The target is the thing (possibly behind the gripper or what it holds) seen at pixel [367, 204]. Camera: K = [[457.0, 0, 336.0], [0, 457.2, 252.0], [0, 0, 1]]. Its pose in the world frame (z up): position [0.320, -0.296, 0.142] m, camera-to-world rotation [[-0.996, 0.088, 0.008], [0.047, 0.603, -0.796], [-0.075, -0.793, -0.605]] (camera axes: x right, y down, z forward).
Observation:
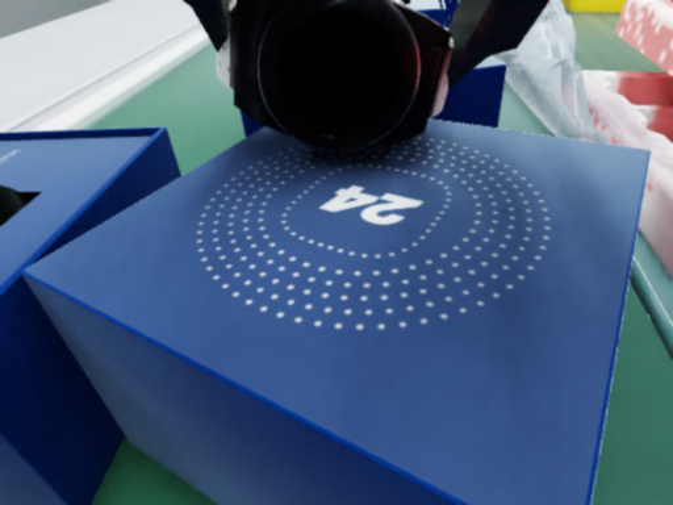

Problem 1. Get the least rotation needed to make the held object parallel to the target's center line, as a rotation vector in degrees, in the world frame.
[-1, 13, 0]
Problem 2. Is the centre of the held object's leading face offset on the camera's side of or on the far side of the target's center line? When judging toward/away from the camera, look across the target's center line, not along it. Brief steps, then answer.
Leading end at (327, 148), target at (367, 204)
Gap along the axis ≈ 7.1 mm
Pushed straight on, it lands at (329, 169)
Its miss has a component of 36.8 px away from the camera
Scale that way ≈ 1.69 px/mm
Offset = 36.8 / 1.69 = 21.8 mm
=> far side
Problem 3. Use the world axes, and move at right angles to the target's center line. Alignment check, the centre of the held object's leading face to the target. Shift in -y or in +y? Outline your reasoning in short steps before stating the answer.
Move right ≈ 10.3 mm, along [-1.00, 0.03, 0.00]
Move away from the camera ≈ -21.8 mm, along [-0.03, -1.00, 0.00]
y: 10.3 × 0.03 + -21.8 × -1.0 = 22.1 mm
=> +y
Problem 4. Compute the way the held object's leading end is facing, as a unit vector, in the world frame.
[0.23, 0.02, -0.97]
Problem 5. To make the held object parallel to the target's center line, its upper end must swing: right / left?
left
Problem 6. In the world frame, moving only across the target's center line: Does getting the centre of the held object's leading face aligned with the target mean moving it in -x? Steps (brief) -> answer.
Move right ≈ 10.3 mm, along [-1.00, 0.03, 0.00]
Move away from the camera ≈ -21.8 mm, along [-0.03, -1.00, 0.00]
x: 10.3 × -1.0 + -21.8 × -0.03 = -9.6 mm
=> yes
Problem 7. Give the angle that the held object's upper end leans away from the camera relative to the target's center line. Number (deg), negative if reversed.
1
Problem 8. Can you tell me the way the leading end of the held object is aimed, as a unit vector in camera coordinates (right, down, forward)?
[-0.15, 0.80, 0.58]
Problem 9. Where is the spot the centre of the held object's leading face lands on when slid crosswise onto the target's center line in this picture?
(366, 180)
